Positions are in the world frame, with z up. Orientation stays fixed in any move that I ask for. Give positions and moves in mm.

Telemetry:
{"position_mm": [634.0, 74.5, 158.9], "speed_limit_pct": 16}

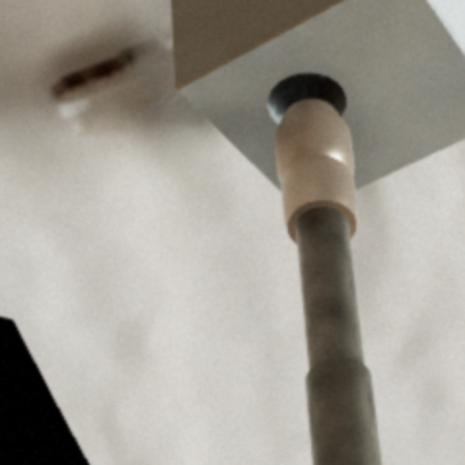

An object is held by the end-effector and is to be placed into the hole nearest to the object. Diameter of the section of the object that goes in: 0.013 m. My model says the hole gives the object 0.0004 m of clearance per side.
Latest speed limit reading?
16%
